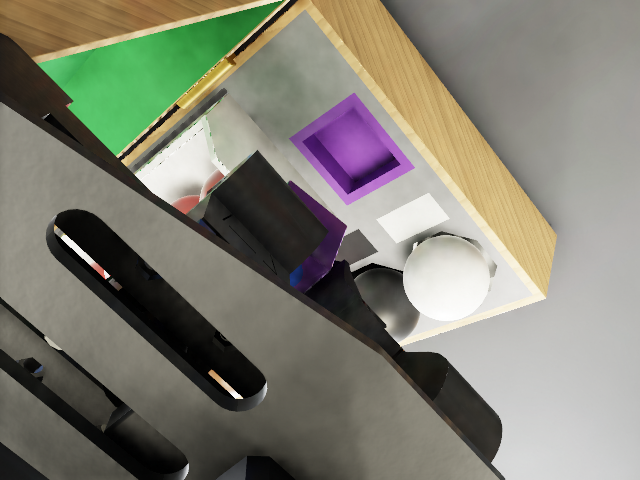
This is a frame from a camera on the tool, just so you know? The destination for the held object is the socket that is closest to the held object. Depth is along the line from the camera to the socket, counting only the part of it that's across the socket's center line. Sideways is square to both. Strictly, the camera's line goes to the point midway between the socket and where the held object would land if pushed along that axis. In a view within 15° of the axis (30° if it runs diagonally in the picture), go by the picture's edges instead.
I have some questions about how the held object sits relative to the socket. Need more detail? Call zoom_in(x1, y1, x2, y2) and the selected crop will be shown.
zoom_in(180, 80, 410, 310)
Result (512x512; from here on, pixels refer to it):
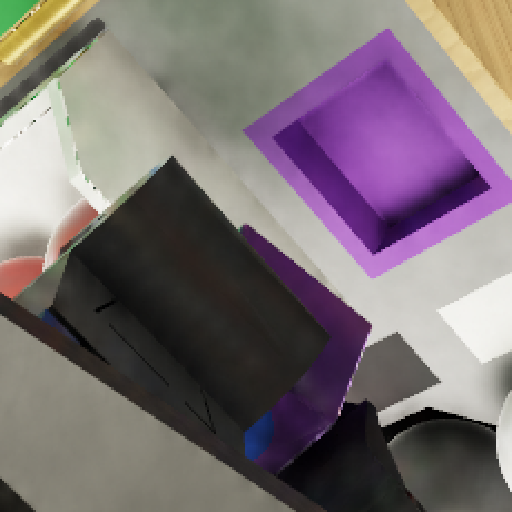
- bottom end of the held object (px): x=263, y=320
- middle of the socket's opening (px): x=379, y=162
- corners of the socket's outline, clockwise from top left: x=271, y=134, x=387, y=58, x=492, y=191, x=372, y=256
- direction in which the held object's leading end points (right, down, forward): [0.25, -0.57, 0.79]
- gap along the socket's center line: 38 mm
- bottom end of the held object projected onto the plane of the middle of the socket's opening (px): x=359, y=174
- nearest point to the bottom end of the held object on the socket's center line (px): x=285, y=308
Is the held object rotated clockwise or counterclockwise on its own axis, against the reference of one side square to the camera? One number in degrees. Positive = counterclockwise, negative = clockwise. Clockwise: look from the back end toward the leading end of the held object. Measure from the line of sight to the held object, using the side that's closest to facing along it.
-15
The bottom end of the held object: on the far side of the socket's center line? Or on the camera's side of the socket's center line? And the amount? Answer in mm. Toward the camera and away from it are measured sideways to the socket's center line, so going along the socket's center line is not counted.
4 mm to the far side
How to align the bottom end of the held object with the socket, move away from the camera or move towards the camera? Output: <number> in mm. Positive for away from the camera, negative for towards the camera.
-4
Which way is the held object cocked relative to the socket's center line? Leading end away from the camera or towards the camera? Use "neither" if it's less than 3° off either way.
away
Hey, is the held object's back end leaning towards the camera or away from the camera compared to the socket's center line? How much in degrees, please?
7° towards
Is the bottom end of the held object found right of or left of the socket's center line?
left
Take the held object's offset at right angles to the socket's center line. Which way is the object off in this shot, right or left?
It's off to the left.
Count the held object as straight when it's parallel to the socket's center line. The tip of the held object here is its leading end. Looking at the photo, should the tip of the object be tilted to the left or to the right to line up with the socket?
To the right.
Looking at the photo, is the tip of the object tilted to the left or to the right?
To the left.
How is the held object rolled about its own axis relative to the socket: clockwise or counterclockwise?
counterclockwise
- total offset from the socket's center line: 4 mm
